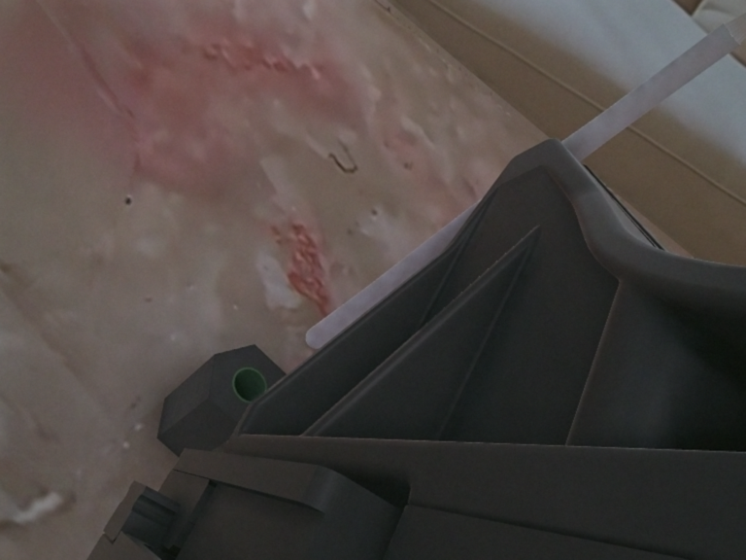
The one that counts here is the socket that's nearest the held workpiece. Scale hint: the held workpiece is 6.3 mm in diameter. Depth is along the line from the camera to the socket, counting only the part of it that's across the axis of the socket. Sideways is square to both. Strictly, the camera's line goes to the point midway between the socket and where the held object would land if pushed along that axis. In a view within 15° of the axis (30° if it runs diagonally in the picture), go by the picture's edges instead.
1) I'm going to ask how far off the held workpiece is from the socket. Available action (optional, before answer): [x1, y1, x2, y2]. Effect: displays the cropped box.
[220, 240, 410, 430]
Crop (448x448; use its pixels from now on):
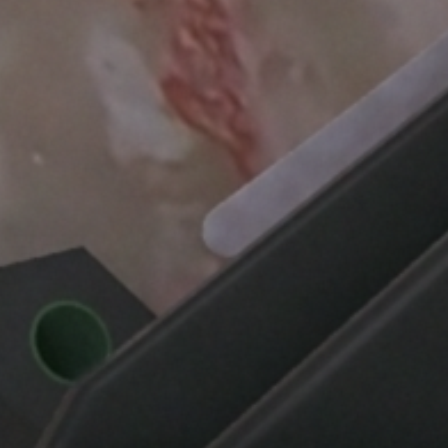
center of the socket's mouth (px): x=71, y=342
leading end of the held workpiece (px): x=215, y=240
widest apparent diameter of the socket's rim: 79 px
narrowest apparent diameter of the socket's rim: 68 px
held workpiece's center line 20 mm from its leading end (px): x=307, y=172
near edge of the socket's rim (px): x=43, y=363
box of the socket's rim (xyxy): [35, 305, 106, 380]
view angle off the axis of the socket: 33°
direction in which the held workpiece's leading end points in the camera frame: [-0.59, 0.44, 0.68]
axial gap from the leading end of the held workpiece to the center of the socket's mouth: 31 mm
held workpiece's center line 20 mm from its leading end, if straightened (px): x=305, y=174
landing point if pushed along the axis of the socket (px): x=100, y=324
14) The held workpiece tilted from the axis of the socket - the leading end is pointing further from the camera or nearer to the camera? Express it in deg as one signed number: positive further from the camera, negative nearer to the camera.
-1
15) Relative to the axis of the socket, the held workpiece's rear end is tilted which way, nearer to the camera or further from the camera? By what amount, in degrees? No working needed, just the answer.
1° further
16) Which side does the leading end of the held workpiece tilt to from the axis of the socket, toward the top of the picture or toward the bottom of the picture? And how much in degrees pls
0°
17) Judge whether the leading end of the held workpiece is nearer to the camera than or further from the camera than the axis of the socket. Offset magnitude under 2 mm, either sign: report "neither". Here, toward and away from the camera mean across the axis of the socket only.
further
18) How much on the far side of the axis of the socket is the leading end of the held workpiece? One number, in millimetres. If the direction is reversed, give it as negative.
5
